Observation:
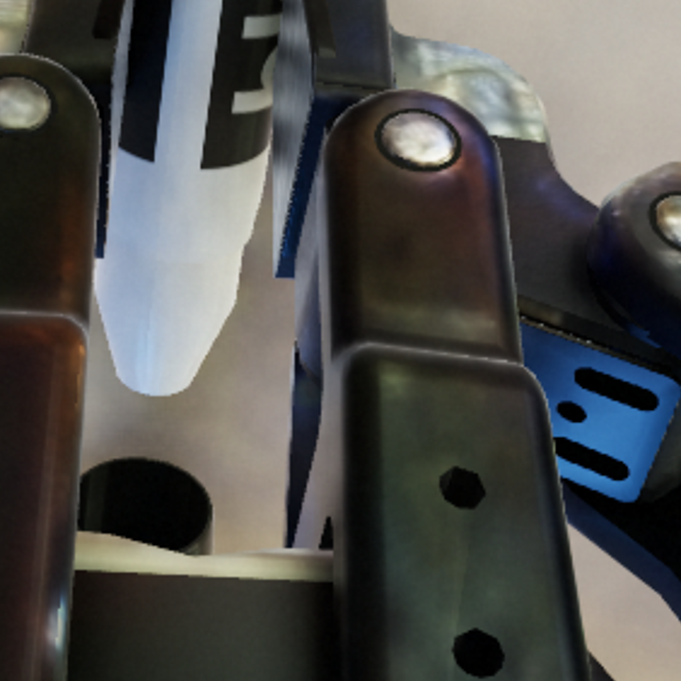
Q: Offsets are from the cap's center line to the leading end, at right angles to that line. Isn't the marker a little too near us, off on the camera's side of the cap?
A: No
